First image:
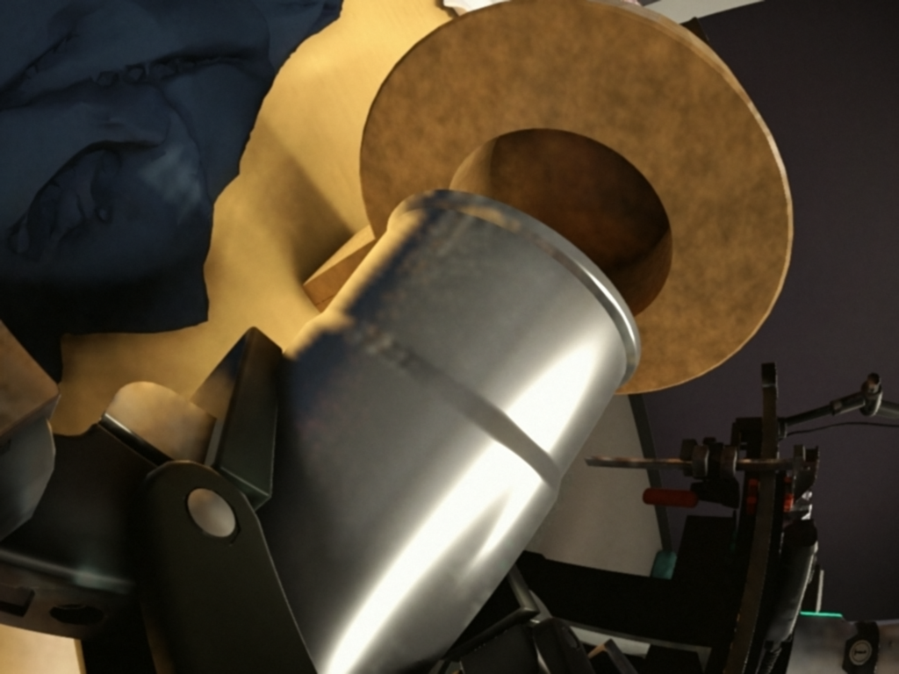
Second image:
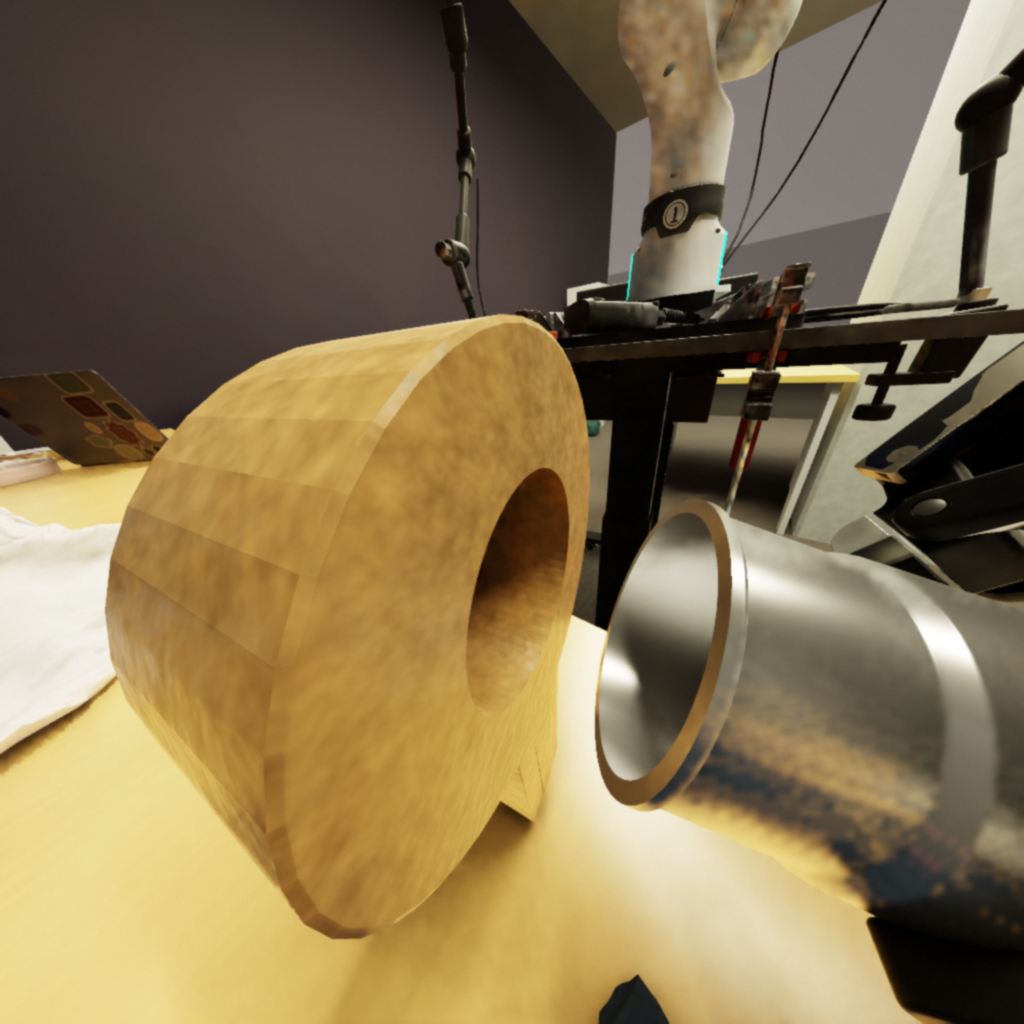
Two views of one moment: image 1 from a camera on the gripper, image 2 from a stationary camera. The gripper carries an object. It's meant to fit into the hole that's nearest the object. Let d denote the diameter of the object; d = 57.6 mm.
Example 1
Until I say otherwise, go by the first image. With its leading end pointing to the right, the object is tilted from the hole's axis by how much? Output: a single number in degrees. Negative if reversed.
5
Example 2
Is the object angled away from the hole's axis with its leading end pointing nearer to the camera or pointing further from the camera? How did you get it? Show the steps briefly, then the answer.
If it were straight, the object would be seen about 47° from end-on
It's seen about 64° from end-on
Its back end leans 64 - 47 = 17° further from the camera, so its leading end points nearer to the camera
So: Nearer
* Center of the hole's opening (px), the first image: [552, 242]
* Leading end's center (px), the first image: [506, 302]
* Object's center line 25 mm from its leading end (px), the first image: [435, 404]
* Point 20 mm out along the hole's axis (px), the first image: [526, 292]
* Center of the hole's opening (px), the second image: [534, 584]
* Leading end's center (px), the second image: [642, 627]
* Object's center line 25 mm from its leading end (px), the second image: [770, 678]
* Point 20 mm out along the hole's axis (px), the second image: [616, 607]
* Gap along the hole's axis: 25.8 mm
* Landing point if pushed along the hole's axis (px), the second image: [530, 595]
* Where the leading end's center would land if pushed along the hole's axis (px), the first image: [543, 236]
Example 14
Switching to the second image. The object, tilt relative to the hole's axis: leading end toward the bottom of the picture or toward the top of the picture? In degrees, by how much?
6 degrees up
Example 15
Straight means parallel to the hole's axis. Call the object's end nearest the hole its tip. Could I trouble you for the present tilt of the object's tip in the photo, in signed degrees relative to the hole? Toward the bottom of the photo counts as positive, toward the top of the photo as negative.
-6°
